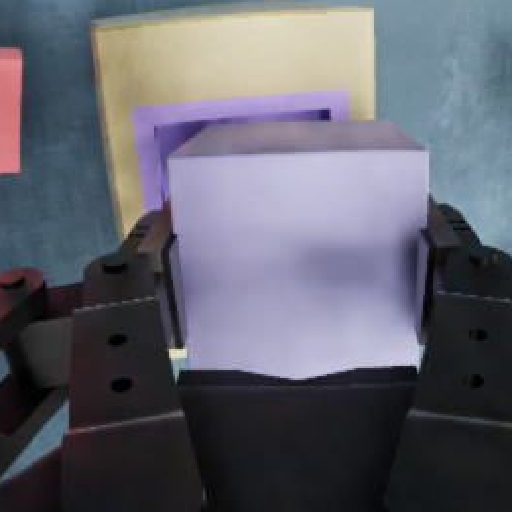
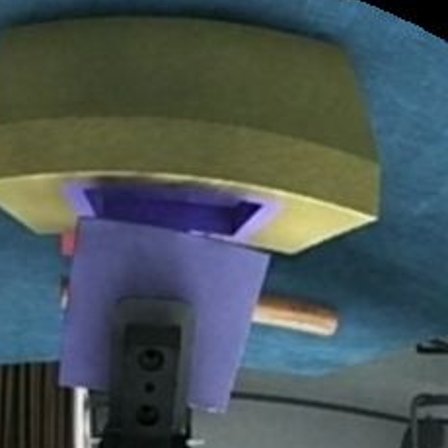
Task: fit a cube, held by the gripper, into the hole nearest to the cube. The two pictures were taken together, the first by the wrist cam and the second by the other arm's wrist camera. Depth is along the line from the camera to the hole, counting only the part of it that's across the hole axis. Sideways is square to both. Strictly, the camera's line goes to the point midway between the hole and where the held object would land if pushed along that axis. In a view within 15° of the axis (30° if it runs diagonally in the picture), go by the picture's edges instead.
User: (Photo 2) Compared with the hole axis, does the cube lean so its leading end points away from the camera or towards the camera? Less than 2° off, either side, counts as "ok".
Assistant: towards
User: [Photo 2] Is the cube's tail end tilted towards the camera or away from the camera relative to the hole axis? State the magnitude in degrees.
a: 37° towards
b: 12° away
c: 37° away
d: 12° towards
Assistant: b
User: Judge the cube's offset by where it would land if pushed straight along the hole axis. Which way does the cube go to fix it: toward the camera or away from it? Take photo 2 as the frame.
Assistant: Away from the camera, 13.5 mm.
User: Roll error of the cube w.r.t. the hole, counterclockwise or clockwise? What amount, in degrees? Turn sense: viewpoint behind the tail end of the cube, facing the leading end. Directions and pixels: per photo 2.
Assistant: clockwise, 2°
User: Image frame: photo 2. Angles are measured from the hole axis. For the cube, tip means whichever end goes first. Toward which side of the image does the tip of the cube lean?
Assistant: Right
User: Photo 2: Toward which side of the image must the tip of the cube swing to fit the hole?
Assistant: Left
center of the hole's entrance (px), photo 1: [249, 199]
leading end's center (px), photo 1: [300, 209]
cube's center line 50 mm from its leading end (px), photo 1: [300, 276]
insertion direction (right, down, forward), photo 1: [-0.20, -0.38, 0.90]
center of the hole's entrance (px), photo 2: [170, 213]
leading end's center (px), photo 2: [172, 231]
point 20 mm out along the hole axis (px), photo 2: [166, 266]
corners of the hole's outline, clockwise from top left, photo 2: [82, 189], [263, 204], [232, 236], [101, 226]
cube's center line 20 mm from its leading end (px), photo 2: [159, 289]
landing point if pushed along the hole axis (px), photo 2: [174, 203]
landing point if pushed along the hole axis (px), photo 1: [293, 196]
